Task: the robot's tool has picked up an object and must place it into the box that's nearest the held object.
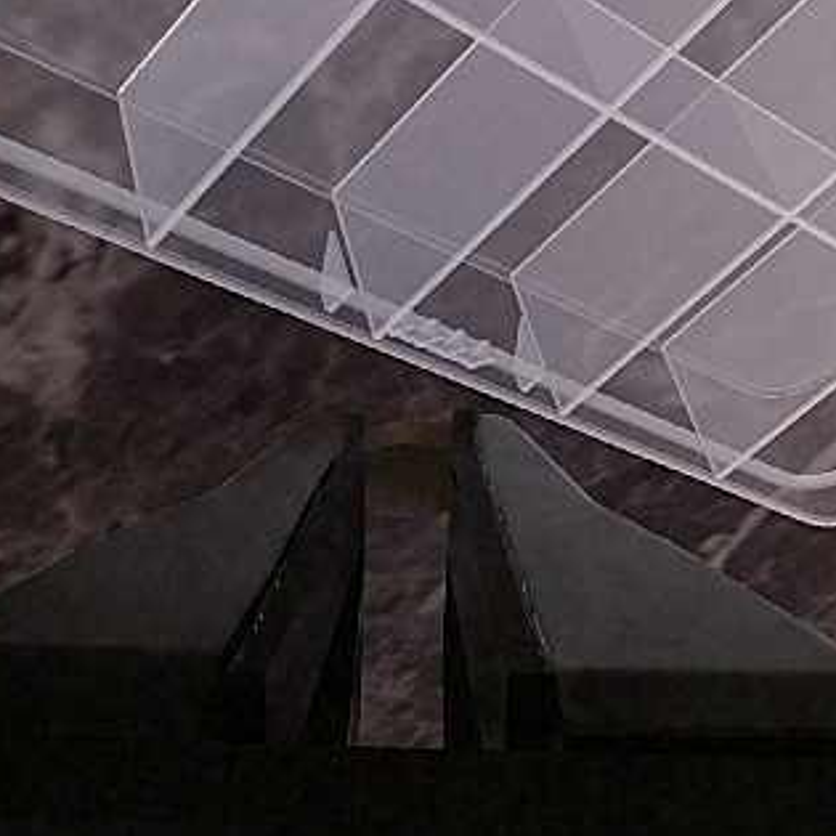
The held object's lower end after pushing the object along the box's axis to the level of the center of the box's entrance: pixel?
(402, 419)
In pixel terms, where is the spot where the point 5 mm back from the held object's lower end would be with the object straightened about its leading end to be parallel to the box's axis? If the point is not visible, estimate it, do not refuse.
(423, 486)
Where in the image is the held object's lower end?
(411, 445)
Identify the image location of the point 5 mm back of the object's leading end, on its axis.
(409, 488)
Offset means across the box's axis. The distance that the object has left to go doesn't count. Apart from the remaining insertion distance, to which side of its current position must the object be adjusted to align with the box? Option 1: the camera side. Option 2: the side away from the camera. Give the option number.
1
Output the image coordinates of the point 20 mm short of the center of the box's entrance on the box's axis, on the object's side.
(653, 447)
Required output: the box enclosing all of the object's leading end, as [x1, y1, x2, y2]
[348, 407, 473, 481]
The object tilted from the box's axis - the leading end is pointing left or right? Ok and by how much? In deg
15.1° right
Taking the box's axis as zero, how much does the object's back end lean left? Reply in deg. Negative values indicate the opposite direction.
15.1
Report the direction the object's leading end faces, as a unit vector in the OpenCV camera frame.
[0.02, -0.78, 0.62]
